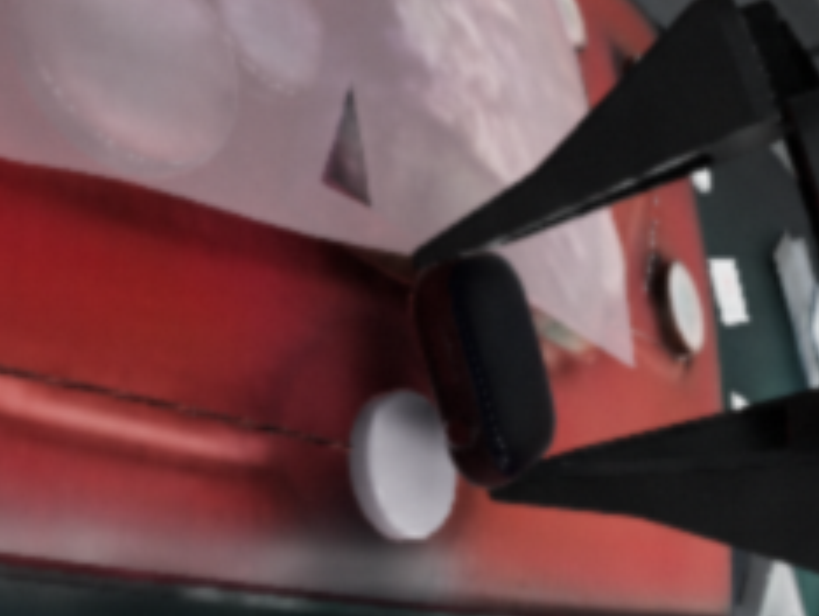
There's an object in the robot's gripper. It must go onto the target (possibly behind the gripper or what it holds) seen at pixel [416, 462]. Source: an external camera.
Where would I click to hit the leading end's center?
(461,371)
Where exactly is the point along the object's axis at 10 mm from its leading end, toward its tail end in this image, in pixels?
(506,361)
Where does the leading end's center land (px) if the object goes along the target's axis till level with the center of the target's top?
(419,381)
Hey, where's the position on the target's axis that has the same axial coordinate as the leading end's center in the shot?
(460,455)
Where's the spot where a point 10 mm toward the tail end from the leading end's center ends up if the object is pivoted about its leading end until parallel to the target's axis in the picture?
(503,362)
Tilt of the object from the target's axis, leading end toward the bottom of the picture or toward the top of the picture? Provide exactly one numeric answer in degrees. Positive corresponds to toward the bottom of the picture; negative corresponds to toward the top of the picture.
1
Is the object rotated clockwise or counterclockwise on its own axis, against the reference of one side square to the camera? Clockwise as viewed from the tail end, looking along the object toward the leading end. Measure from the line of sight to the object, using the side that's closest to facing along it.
counterclockwise
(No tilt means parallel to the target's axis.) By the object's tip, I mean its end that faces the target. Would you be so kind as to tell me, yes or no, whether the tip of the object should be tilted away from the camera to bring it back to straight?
Yes
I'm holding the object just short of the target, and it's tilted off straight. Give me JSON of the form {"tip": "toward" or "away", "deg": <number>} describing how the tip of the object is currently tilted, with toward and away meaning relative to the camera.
{"tip": "toward", "deg": 7}
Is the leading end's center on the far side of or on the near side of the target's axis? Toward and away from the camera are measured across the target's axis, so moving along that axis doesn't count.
far side
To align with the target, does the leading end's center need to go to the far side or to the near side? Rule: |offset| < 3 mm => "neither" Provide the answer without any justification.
near side
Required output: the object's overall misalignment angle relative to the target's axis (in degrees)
7
